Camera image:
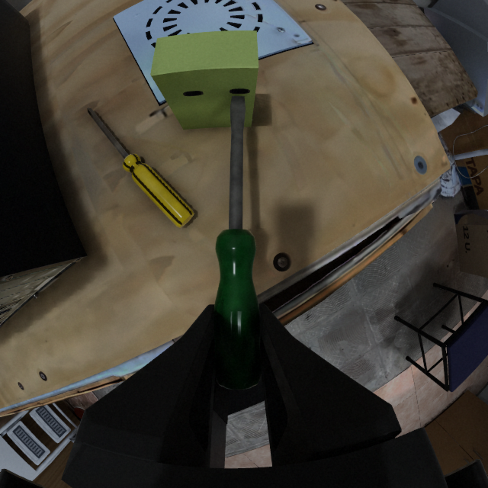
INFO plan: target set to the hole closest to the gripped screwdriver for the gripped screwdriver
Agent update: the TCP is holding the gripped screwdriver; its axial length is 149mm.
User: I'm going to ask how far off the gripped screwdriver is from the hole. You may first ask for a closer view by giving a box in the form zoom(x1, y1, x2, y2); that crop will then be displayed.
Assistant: zoom(190, 60, 290, 160)
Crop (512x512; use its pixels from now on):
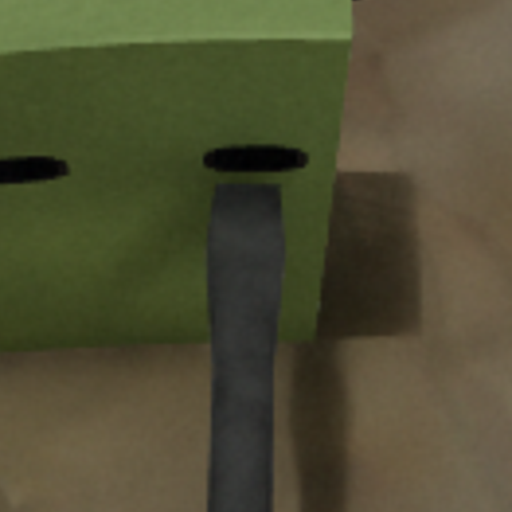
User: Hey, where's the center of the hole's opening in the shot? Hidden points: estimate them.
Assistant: (255, 159)
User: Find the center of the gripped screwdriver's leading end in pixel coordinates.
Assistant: (246, 186)
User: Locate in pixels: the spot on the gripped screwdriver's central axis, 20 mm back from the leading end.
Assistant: (246, 324)
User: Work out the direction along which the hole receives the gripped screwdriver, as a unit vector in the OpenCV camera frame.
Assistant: [-0.02, -1.00, -0.08]
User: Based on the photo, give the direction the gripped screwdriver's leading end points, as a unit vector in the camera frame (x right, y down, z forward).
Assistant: [-0.01, -0.99, 0.14]
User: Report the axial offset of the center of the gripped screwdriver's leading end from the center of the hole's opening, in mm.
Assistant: 2
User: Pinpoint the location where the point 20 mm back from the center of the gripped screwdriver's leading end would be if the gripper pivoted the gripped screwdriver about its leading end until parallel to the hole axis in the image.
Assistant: (248, 344)
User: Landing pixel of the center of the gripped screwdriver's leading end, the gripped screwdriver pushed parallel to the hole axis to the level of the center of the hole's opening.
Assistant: (246, 169)
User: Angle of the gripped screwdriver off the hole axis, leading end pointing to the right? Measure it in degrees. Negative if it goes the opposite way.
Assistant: 1
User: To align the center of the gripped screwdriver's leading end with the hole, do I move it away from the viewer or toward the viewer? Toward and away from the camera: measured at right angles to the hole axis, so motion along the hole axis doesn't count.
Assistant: Toward
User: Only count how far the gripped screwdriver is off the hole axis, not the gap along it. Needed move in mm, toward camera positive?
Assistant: 2 mm
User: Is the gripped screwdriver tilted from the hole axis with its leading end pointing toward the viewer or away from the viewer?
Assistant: Away
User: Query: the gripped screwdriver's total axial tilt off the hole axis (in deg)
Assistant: 13
